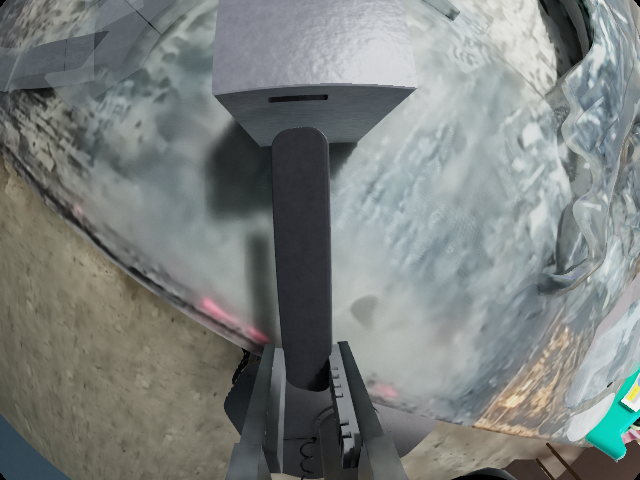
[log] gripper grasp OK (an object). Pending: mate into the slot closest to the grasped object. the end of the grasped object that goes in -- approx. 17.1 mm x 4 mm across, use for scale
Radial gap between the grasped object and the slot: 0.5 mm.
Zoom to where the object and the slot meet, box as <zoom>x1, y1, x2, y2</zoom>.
<zoom>190, 50, 510, 370</zoom>
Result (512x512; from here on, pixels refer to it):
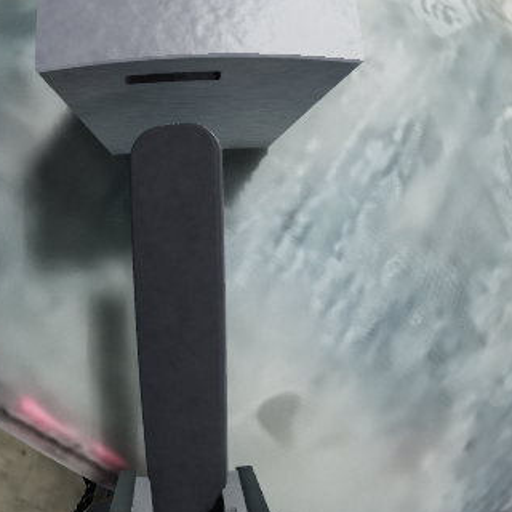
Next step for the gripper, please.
Turn the object 19.1° clockwise, as seen from its tail end. Then slide it straight in.
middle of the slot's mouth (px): (172, 77)
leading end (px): (174, 125)
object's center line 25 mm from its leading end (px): (177, 260)
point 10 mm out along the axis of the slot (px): (174, 127)
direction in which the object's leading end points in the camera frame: [-0.02, -0.99, -0.17]
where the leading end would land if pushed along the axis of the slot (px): (172, 76)
